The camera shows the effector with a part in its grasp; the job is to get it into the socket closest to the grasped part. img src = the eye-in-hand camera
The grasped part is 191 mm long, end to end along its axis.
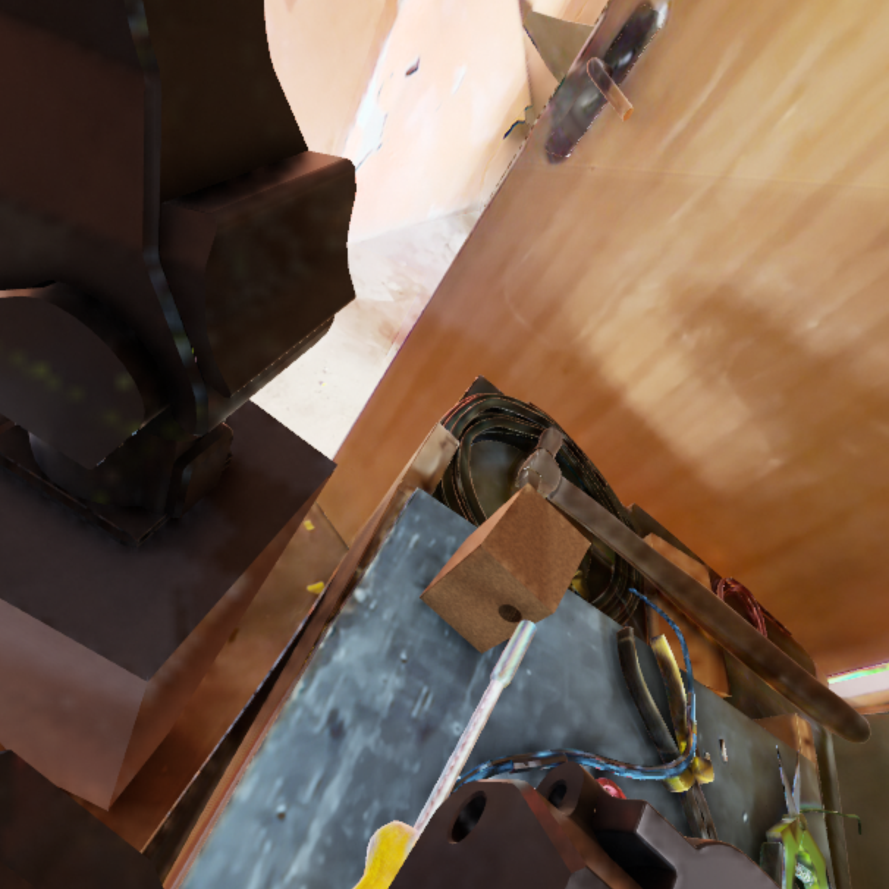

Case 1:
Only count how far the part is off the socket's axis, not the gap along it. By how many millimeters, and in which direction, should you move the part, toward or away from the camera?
8.5 mm away from the camera

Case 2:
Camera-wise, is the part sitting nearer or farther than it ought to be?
nearer

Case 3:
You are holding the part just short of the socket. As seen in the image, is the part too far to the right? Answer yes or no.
Yes

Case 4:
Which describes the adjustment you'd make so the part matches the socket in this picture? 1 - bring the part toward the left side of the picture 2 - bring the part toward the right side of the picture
1

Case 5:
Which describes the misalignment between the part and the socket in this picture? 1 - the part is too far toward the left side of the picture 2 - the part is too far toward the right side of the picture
2
